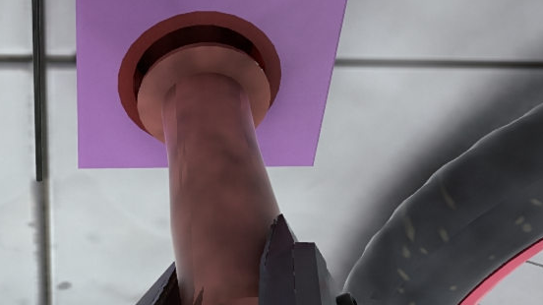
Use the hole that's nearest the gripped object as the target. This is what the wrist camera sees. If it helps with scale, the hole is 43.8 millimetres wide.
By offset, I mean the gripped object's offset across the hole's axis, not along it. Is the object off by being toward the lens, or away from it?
Away from the lens, 3 mm.
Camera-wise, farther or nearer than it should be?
Farther
